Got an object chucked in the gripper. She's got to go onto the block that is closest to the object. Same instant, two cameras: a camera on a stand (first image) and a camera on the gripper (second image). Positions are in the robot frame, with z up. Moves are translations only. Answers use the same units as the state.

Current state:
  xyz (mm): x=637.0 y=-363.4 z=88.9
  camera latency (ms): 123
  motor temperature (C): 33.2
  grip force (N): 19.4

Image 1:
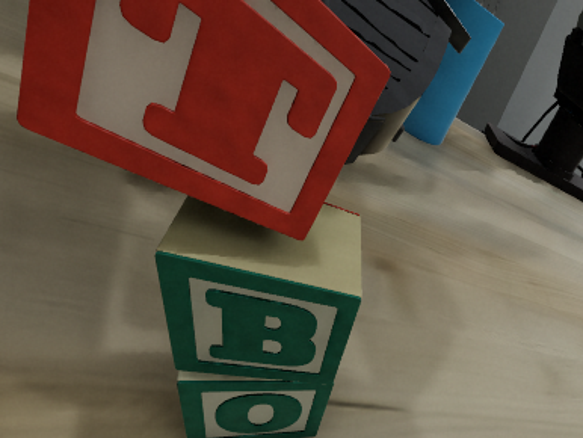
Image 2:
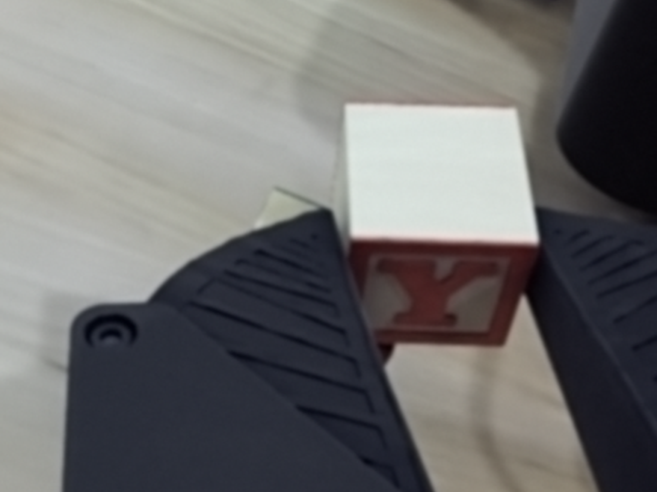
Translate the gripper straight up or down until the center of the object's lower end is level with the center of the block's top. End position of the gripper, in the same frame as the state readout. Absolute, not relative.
x=637.0 y=-363.4 z=81.8

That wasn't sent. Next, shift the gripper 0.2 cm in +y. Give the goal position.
x=637.0 y=-361.4 z=88.9

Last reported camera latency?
123 ms
